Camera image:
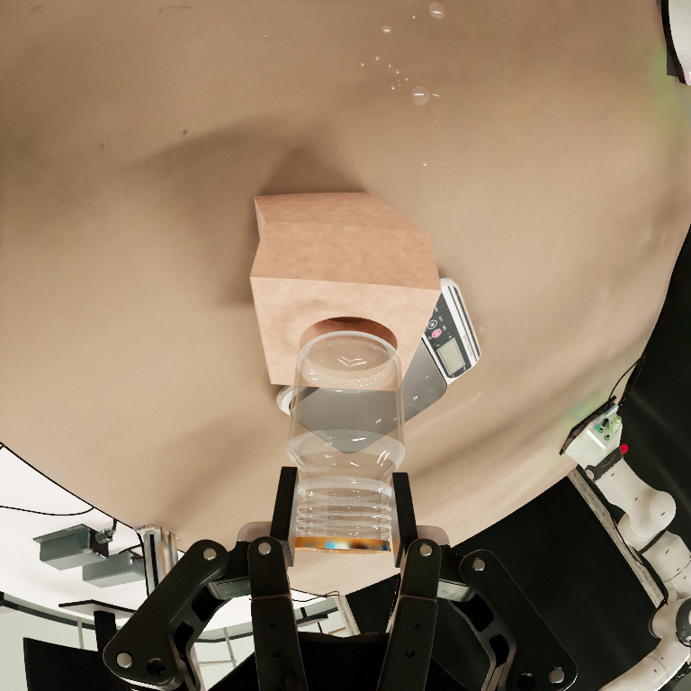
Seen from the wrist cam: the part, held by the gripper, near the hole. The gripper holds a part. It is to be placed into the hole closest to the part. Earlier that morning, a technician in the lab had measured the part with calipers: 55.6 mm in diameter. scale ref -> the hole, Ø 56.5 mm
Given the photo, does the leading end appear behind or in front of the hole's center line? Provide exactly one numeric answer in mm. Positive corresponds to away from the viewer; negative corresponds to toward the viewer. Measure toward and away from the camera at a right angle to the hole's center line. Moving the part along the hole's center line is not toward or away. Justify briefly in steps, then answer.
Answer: Leading end at (349, 358), hole at (348, 347)
Gap along the axis ≈ 12.0 mm
Pushed straight in, it lands at (349, 340)
Its miss has a component of 7.0 px toward the viewer
Scale that way ≈ 0.99 px/mm
Offset = 7.0 / 0.99 = 7.1 mm
So: -7.1
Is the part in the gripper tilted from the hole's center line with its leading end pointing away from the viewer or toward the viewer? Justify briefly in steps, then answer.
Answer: Leading end at (349, 358)
50 mm back along its center line: (345, 446)
If it were straight, that would be at (347, 448)
The difference has a component of 1.5 px toward the viewer
At about 0.62 px/mm, that's 1.5 / 0.62 = 2.4 mm
Its rear end leans asin(2.4 / 50) = 3° that way, so its leading end points away from the viewer
So: Away
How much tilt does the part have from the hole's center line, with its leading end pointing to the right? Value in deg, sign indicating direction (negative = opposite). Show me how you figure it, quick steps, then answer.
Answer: Leading end at (349, 358)
50 mm back along its center line: (345, 446)
If it were straight, that would be at (347, 448)
The difference has a component of 1.8 px to the left
At about 2.12 px/mm, that's 1.8 / 2.12 = 0.8 mm
Its rear end leans asin(0.8 / 50) = 1° that way, so its leading end points to the right
So: 1
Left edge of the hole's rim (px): (299, 346)
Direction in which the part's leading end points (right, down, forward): [0.04, -0.80, 0.59]
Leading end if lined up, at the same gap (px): (347, 365)
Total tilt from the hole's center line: 3°
